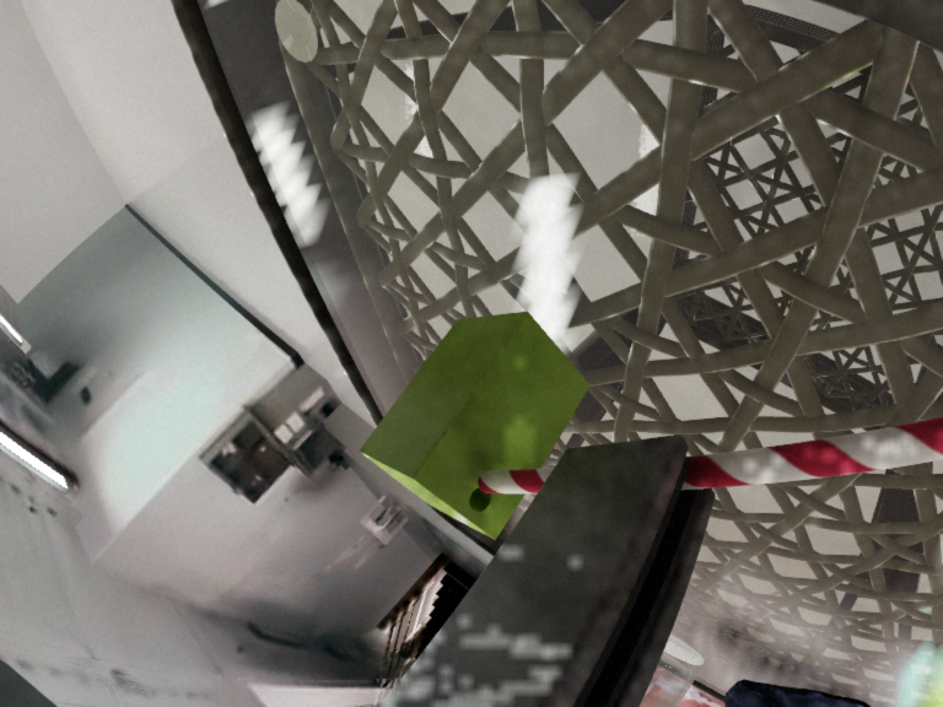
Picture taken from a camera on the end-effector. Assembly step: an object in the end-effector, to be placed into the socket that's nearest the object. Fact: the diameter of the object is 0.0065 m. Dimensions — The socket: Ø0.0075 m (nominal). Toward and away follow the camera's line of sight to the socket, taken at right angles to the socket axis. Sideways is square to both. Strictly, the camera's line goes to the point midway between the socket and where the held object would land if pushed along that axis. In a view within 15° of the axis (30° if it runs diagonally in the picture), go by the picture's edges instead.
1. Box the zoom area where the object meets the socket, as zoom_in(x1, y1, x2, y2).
zoom_in(440, 410, 570, 540)
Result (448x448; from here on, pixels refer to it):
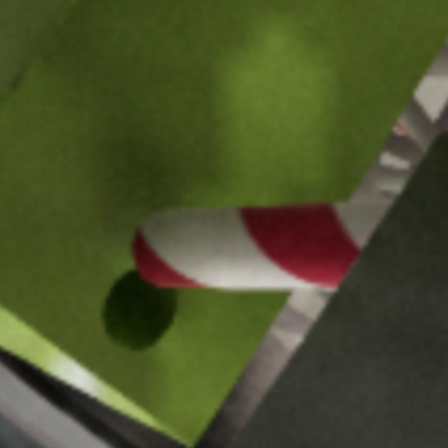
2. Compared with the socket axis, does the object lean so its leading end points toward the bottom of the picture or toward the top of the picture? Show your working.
Leading end at (163, 248)
10 mm back along its center line: (240, 247)
If it were straight, that would be at (234, 274)
The difference has a component of 27.5 px toward the top of the picture
At about 12.47 px/mm, that's 27.5 / 12.47 = 2.2 mm
Its tail end leans asin(2.2 / 10) = 13° that way, so its leading end points toward the bottom of the picture
Answer: down
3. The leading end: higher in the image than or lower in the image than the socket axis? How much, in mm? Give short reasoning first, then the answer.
Leading end at (163, 248), socket at (140, 308)
Gap along the axis ≈ 1.7 mm
Pushed straight in, it lands at (152, 244)
Its miss has a component of 64.6 px toward the top of the picture
Scale that way ≈ 11.62 px/mm
Offset = 64.6 / 11.62 = 5.6 mm
Answer: 5.6 mm higher
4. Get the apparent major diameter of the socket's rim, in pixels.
88
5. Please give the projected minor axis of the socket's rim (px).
70
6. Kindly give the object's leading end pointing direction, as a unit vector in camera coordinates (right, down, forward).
[-0.59, 0.21, 0.78]
